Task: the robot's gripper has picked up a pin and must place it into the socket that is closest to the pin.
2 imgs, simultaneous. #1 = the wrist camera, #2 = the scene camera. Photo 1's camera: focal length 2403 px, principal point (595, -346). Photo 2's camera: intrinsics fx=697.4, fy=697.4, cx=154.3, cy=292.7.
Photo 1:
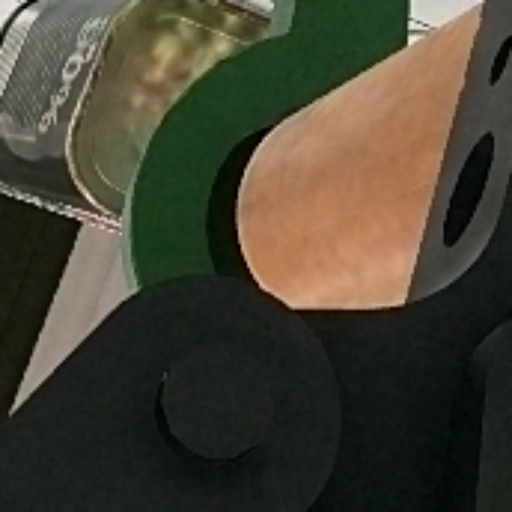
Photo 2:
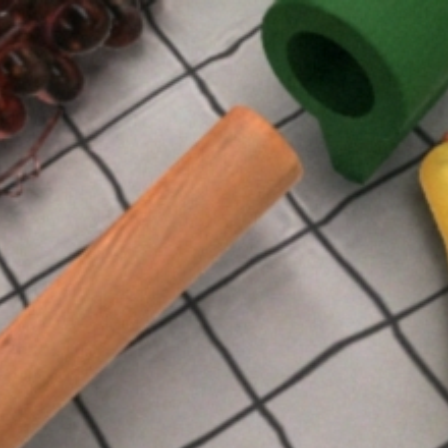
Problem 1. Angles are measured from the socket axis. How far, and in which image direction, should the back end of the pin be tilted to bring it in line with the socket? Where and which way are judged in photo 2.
3° to the right
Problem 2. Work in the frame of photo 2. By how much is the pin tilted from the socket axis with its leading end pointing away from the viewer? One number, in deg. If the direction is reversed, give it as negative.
-9
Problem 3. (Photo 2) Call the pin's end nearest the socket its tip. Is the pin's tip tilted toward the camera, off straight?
Yes.
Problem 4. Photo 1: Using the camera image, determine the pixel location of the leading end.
(344, 214)
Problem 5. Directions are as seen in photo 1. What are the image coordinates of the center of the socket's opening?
(323, 220)
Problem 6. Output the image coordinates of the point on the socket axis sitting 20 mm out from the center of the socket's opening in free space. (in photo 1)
(341, 215)
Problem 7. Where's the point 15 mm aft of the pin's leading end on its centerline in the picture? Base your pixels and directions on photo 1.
(379, 200)
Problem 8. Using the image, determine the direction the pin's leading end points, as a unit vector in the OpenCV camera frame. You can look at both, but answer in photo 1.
[-0.35, 0.31, 0.88]
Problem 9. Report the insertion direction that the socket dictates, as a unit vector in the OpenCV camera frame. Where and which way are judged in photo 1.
[-0.21, 0.25, 0.94]
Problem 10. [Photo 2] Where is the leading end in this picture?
(270, 140)
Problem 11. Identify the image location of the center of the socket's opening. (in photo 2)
(328, 76)
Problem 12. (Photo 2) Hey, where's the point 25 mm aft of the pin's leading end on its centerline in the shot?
(202, 205)
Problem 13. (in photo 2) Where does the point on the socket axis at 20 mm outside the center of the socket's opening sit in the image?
(280, 128)
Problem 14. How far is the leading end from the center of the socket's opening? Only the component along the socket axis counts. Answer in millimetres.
24.6 mm
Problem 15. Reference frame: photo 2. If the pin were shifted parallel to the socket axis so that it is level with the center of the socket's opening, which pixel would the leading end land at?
(329, 76)
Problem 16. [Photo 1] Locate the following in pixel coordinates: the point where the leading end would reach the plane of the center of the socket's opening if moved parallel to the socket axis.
(323, 221)
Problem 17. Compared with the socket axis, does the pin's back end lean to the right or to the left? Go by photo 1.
right
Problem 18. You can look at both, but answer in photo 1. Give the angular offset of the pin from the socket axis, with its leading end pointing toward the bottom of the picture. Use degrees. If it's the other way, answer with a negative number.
4
